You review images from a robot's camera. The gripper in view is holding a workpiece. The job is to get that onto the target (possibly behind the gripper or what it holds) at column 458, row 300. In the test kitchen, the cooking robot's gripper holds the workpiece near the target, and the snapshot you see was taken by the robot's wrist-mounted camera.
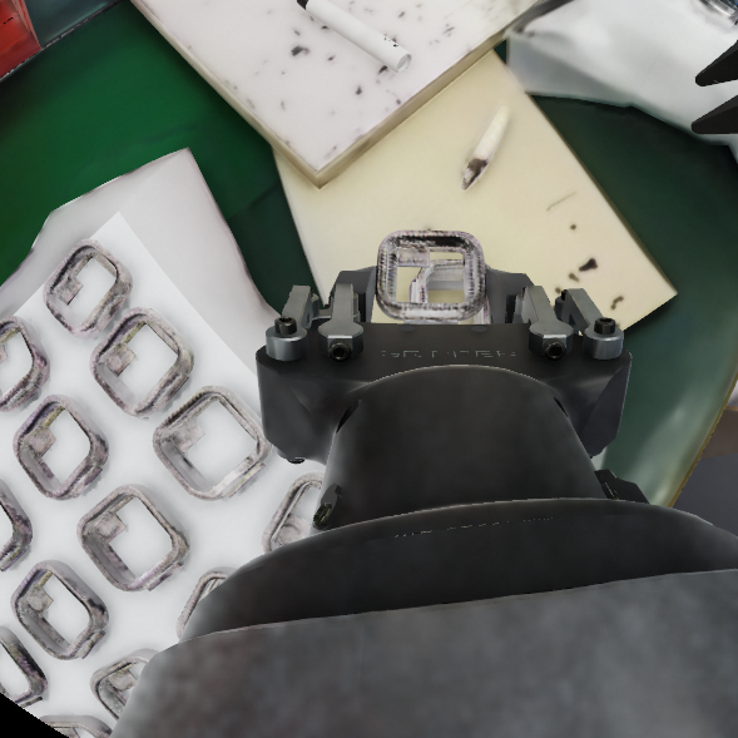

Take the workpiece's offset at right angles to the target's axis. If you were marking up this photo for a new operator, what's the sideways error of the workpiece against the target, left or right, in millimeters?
Left, 15.7 mm
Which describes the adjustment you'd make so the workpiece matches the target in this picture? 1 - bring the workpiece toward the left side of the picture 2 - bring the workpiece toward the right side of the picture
2
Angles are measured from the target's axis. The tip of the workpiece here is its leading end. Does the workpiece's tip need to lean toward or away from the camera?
It needs to lean away from the camera.
